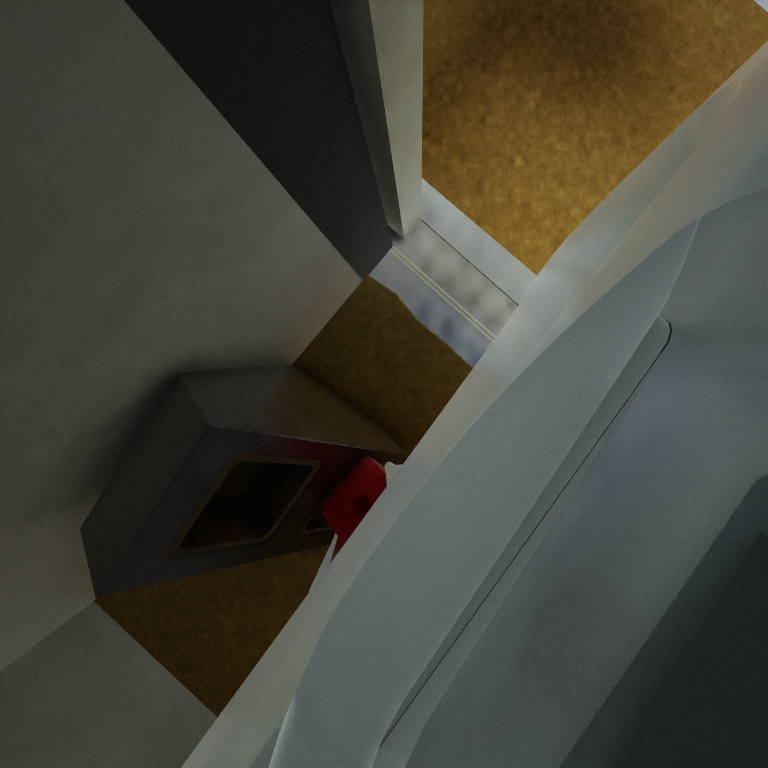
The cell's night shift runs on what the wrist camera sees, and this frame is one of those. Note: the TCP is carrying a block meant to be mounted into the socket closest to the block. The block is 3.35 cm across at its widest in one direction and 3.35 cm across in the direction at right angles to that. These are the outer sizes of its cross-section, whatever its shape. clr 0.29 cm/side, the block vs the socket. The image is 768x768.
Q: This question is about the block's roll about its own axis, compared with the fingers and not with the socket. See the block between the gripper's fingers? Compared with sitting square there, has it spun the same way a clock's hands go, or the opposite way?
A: It has spun the same way as a clock's hands, by 6.1°.
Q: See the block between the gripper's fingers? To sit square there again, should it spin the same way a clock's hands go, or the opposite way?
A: It should spin the opposite way to a clock's hands, by 6.1°.
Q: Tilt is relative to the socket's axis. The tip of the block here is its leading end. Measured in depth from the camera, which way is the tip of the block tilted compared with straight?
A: Away from the camera
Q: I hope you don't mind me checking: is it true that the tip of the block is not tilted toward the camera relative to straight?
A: Yes
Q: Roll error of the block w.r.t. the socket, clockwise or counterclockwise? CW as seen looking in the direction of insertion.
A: clockwise
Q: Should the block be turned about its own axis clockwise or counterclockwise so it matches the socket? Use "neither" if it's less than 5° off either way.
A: counterclockwise
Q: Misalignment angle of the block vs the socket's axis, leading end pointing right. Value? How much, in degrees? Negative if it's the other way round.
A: 1.3
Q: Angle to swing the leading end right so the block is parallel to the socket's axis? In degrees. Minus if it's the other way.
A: -1.3
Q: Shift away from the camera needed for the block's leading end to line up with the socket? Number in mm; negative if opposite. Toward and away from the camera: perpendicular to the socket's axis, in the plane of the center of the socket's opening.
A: 12
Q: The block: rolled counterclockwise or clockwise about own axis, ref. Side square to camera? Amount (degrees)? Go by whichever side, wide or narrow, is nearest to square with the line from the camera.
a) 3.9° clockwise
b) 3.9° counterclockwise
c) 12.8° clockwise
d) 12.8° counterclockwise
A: d
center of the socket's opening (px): x=349, y=498
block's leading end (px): x=358, y=488
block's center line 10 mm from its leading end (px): x=370, y=502
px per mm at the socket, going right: 2.0
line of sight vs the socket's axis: 66.0°
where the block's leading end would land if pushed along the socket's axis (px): x=352, y=482
